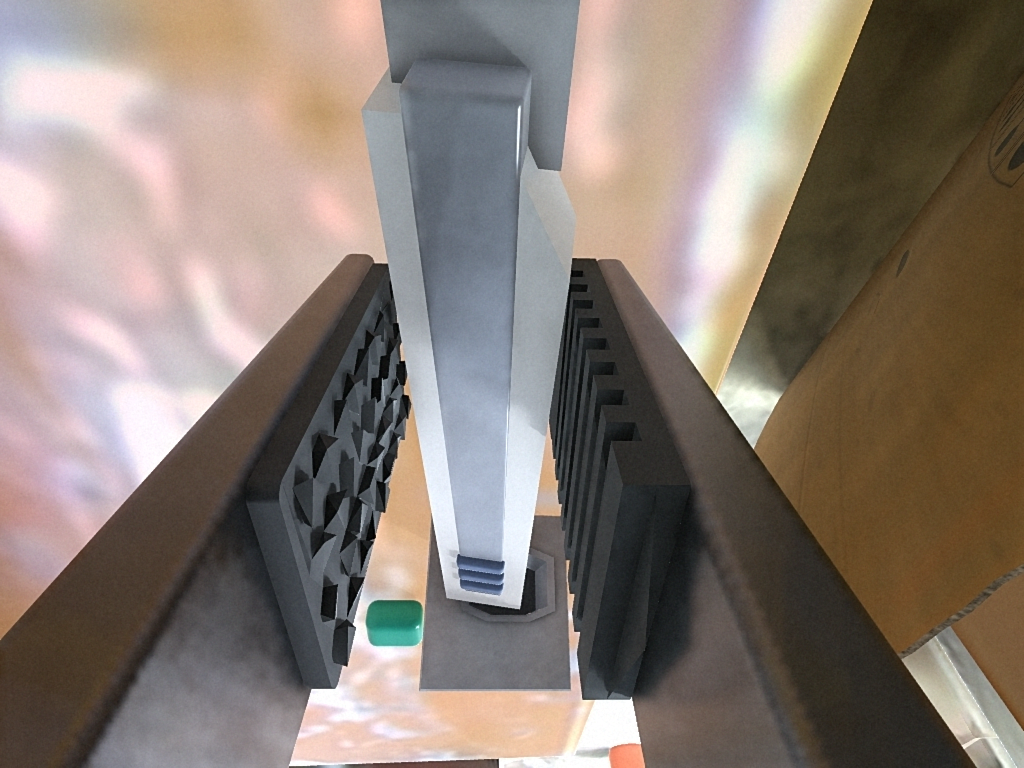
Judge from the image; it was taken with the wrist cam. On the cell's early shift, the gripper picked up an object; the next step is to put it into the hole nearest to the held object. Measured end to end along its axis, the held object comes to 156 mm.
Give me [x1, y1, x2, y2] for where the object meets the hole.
[420, 430, 610, 620]
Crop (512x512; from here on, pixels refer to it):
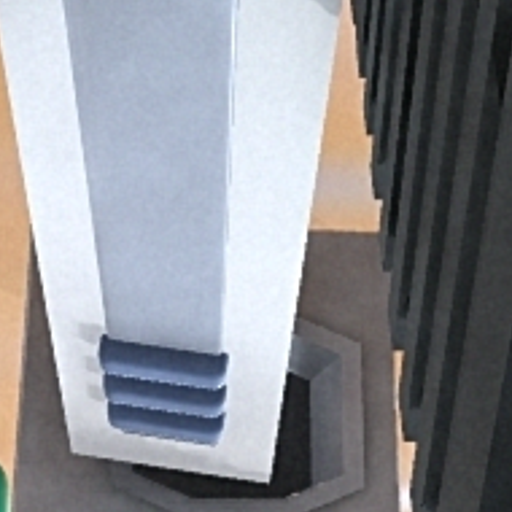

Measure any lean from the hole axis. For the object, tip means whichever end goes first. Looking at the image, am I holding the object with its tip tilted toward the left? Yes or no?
No

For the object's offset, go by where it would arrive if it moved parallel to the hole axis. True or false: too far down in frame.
True

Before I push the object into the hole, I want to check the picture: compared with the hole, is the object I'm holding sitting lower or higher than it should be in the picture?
lower

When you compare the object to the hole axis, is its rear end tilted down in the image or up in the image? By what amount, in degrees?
12° up

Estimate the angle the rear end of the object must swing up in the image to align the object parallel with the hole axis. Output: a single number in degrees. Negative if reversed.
-12
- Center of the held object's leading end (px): (178, 414)
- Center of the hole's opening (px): (238, 412)
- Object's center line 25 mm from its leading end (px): (176, 321)
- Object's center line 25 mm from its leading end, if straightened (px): (196, 385)
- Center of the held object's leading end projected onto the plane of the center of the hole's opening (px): (176, 418)
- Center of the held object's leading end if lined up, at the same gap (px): (242, 408)
